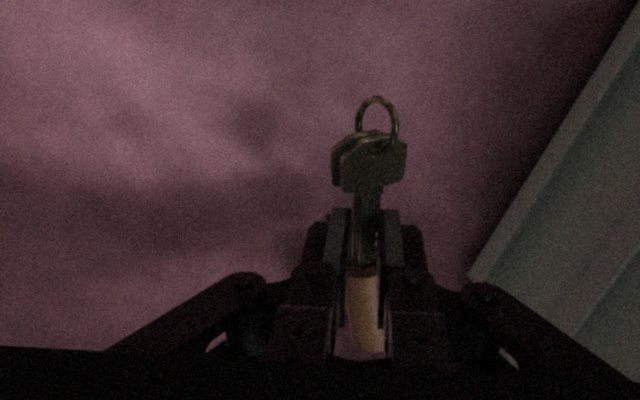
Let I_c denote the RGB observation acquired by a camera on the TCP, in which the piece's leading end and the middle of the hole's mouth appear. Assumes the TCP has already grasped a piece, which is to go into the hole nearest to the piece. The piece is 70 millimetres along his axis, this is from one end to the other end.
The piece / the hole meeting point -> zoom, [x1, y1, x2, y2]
[300, 180, 450, 330]
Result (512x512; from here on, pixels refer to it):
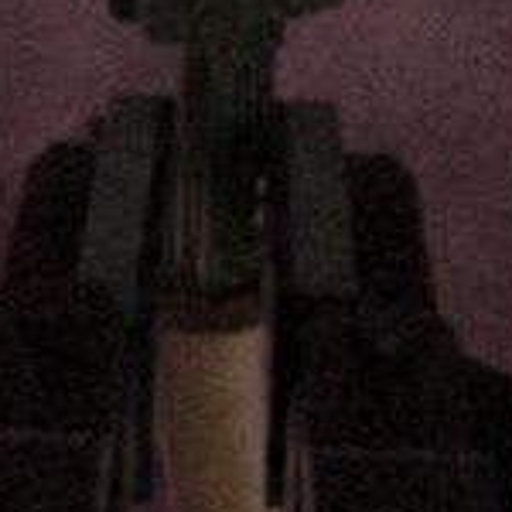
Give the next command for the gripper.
Tilt the piece's back end 6° to the left and 20° further from the camera, pivoting on its leading end. Shift the piece 0.8 mm to the right and 3.4 mm further from the camera. Then guide it straight in.
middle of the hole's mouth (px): (223, 280)
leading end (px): (214, 267)
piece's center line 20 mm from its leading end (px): (220, 149)
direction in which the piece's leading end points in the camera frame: [0.03, 0.66, 0.75]
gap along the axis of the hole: 4.2 mm
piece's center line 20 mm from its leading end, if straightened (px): (192, 106)
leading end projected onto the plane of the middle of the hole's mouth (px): (219, 299)
